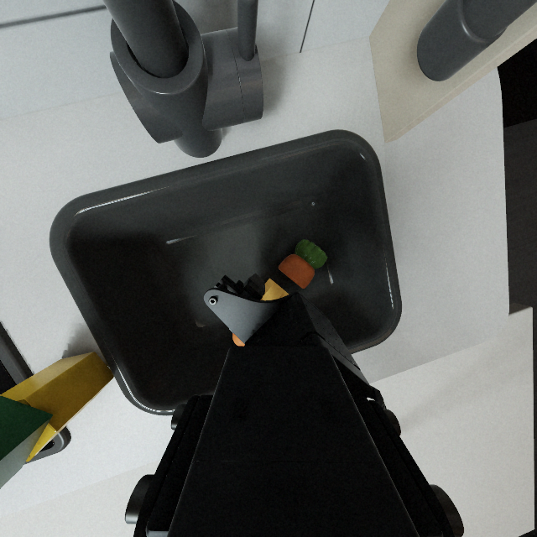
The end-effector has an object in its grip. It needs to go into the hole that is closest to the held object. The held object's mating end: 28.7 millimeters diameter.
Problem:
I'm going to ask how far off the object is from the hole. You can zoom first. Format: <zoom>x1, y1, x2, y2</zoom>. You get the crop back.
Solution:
<zoom>190, 230, 330, 370</zoom>
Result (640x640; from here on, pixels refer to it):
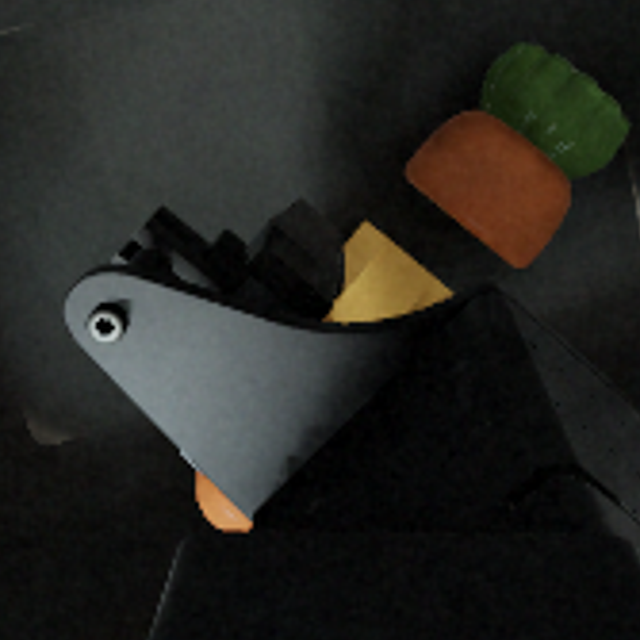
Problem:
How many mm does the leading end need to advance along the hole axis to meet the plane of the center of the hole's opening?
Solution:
12.4 mm
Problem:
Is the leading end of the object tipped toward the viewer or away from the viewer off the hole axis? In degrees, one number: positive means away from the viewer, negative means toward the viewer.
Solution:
+5
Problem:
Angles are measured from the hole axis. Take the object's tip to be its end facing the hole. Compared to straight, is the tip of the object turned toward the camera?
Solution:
No
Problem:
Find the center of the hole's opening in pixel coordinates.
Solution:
(459, 222)
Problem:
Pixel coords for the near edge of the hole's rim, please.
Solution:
(460, 222)
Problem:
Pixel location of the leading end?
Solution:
(421, 266)
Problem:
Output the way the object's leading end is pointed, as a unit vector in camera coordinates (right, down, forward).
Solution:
[0.64, -0.77, 0.05]
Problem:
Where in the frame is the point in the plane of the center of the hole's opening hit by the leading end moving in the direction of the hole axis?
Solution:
(458, 221)
